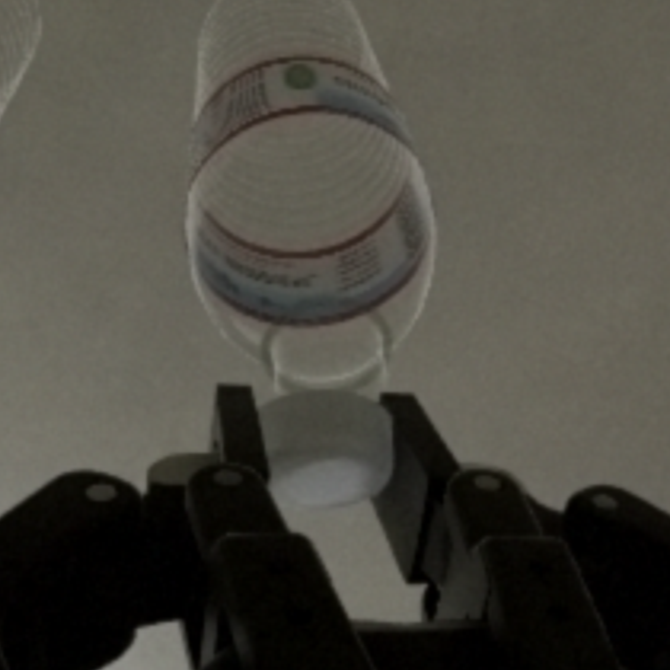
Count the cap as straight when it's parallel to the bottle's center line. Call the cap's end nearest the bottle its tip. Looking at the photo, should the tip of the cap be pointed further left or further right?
It should be pointed further left.
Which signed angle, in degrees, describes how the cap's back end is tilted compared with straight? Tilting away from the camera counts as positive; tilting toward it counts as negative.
+13°
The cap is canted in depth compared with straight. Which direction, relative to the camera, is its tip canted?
Toward the camera
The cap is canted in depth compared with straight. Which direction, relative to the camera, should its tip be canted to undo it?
Away from the camera
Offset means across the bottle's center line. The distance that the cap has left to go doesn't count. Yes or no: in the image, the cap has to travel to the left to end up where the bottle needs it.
No
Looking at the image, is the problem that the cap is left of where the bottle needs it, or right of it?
It's left of it.
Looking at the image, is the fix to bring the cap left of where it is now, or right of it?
The fix is to bring it right.
